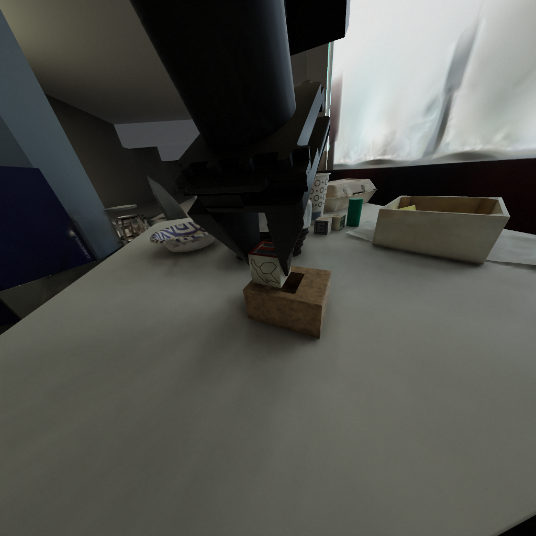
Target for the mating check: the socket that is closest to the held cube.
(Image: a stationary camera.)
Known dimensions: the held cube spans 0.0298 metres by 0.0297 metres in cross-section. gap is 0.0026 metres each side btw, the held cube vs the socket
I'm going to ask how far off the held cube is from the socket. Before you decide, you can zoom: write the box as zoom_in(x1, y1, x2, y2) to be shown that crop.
zoom_in(210, 200, 330, 320)
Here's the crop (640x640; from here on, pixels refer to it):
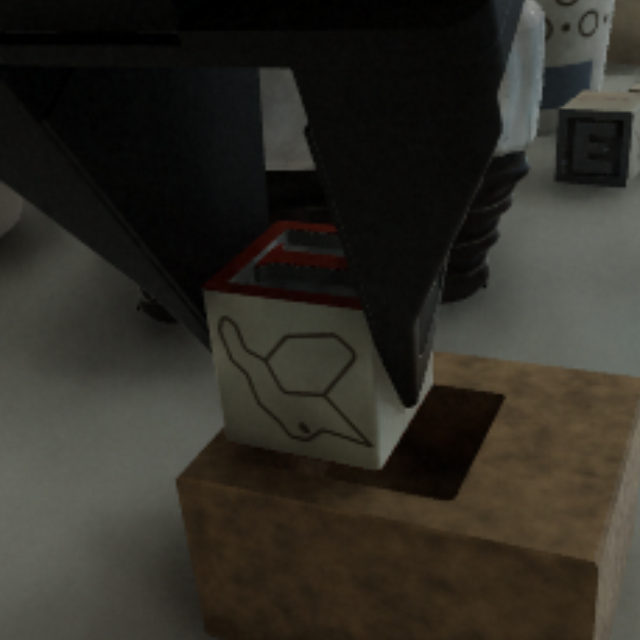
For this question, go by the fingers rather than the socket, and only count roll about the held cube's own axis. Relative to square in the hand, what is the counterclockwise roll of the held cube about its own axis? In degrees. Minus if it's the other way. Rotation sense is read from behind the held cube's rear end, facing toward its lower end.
-1
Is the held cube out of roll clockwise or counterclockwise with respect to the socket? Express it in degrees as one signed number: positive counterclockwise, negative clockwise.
0
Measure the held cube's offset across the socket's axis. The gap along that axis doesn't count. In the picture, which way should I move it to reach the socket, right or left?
right
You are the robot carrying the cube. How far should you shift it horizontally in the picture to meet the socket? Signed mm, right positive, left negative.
+10.0 mm
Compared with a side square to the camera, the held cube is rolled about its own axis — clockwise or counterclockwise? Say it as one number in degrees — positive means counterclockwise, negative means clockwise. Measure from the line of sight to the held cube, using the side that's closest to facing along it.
-26
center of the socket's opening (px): (388, 428)
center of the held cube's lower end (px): (332, 410)
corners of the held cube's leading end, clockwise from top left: (294, 360), (434, 381), (379, 472), (224, 441)
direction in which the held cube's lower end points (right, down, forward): [0.09, 0.86, 0.51]
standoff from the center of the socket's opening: 3.0 mm
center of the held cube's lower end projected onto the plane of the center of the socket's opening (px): (334, 424)
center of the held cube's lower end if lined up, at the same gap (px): (388, 414)
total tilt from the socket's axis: 2°
